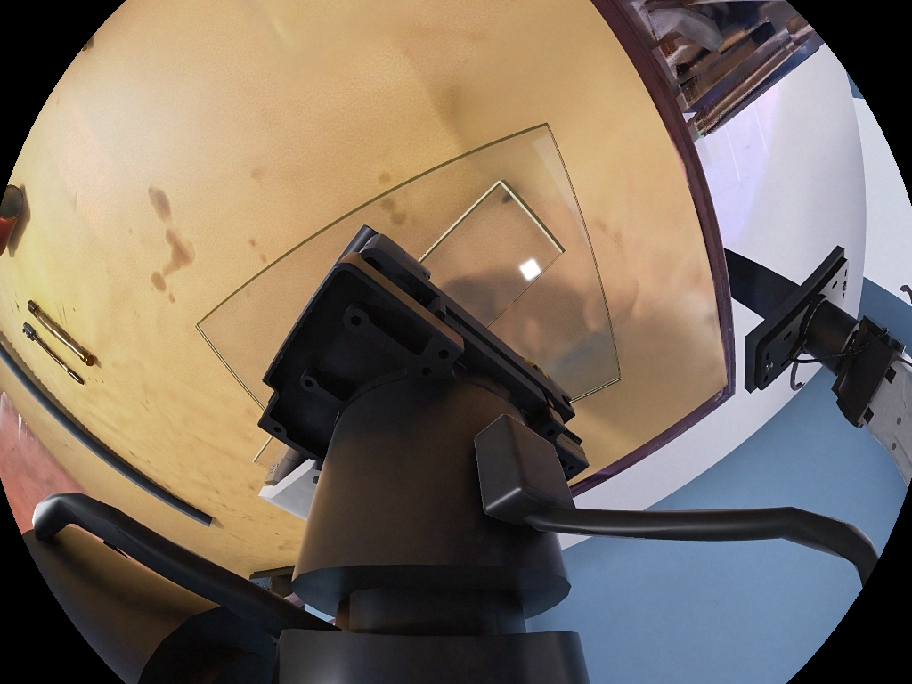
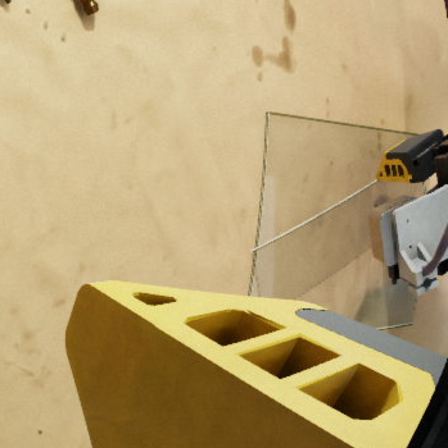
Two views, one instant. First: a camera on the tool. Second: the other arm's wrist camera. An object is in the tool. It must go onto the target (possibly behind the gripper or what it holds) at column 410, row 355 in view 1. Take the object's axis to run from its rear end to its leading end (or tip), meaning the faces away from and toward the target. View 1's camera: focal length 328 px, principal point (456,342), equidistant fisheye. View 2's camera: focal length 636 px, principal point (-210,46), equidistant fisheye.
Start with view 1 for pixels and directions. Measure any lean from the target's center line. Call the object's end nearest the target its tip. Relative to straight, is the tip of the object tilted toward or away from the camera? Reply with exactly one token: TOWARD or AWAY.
AWAY
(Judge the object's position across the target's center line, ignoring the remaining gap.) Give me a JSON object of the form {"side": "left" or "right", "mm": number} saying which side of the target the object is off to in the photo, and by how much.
{"side": "left", "mm": 20.1}
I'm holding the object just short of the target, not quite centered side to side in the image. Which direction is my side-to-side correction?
Rightward.
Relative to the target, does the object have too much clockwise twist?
No.
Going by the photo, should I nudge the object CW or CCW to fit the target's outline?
Nudge it 20° CW.
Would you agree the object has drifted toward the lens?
No
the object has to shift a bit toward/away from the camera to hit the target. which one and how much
toward, 11.2 mm
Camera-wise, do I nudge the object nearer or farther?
nearer
